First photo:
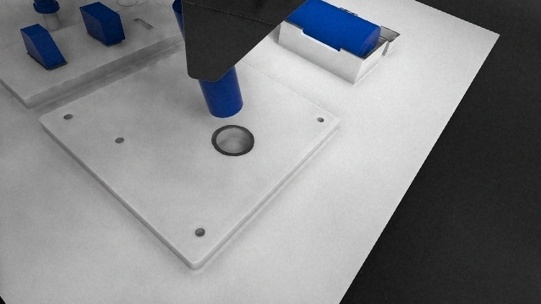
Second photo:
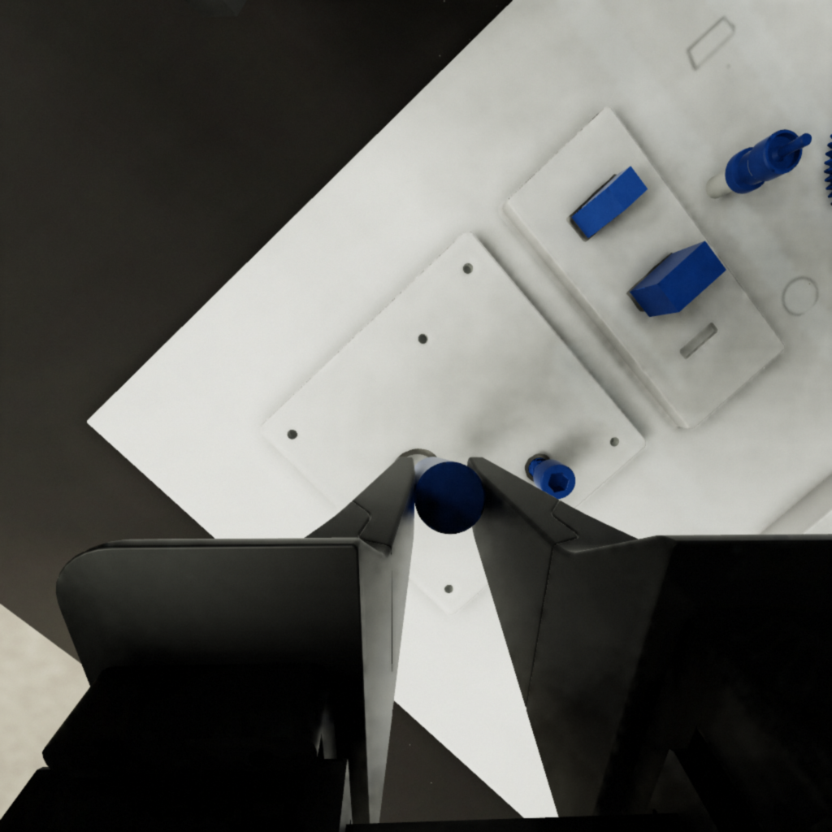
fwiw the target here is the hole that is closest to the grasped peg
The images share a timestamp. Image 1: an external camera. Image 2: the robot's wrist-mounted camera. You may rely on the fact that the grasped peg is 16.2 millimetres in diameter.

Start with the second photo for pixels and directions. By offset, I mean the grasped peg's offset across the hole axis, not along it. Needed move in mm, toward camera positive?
-2.6 mm
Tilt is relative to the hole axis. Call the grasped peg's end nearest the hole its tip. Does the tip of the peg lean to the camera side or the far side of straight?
It leans to the far side, by 13°.
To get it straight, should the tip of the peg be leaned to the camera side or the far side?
Lean it 13° to the camera side.
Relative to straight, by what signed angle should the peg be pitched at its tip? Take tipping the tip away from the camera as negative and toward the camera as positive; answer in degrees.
+13°
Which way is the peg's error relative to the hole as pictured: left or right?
Right
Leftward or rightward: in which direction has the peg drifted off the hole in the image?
Rightward
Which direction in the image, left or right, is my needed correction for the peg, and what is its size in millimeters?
Left, 5.2 mm
